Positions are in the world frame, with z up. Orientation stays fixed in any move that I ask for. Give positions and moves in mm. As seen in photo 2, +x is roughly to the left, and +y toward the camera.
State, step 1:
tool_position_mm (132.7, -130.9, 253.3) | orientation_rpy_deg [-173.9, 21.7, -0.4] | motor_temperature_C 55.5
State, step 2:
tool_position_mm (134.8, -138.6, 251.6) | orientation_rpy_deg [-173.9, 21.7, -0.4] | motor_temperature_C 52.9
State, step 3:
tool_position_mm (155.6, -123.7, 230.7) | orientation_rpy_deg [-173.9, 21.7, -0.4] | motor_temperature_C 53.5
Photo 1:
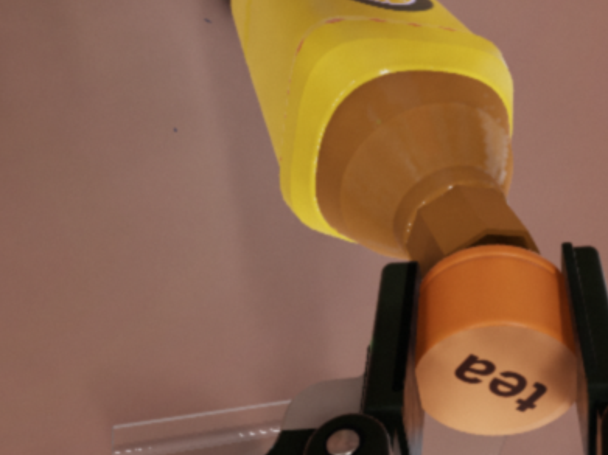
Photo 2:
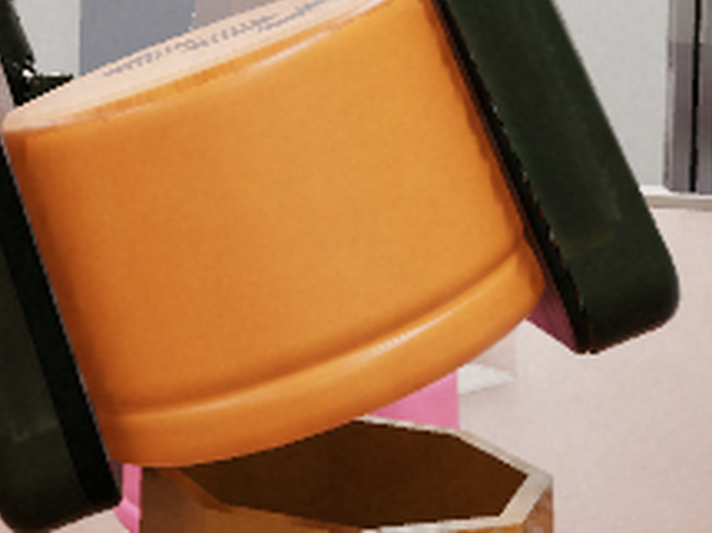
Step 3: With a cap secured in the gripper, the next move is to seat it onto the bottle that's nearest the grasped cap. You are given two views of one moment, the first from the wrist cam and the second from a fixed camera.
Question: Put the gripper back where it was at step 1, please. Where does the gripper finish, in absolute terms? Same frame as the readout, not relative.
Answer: (132.7, -130.9, 253.3)
